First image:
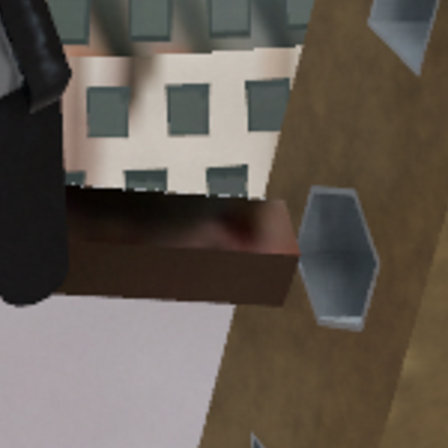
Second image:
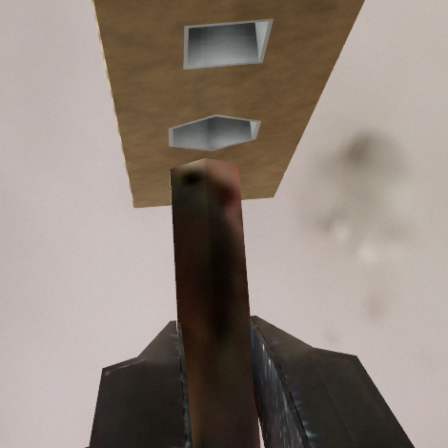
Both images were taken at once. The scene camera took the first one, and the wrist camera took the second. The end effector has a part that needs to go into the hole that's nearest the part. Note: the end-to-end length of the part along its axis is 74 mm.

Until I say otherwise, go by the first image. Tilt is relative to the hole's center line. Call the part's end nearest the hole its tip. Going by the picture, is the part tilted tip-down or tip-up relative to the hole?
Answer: tip-down
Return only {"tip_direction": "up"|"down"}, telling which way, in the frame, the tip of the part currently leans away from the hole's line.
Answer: {"tip_direction": "down"}
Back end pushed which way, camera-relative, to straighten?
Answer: Away from the camera.
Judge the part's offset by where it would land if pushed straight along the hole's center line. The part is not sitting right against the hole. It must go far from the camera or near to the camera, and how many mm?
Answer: Near to the camera, by 2.5 mm.
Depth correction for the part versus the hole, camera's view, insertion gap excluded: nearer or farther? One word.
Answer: nearer
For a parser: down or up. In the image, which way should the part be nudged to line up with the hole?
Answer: down
